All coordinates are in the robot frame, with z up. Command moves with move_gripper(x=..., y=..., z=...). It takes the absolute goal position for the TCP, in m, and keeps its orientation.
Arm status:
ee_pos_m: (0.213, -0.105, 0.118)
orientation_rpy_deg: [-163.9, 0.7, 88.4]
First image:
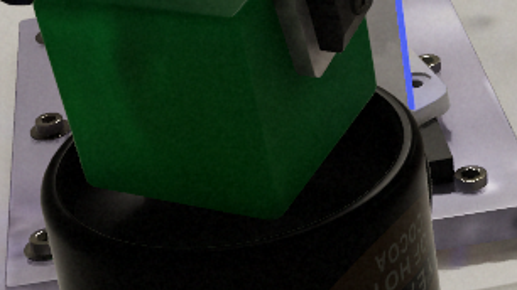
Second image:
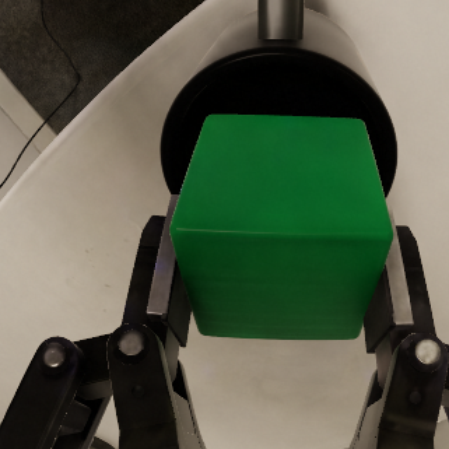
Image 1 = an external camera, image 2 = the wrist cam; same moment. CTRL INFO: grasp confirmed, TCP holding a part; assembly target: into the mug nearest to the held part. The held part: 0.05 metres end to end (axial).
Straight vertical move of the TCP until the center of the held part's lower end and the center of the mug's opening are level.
move_gripper(x=0.213, y=-0.105, z=0.114)
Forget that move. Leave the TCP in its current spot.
move_gripper(x=0.213, y=-0.105, z=0.118)
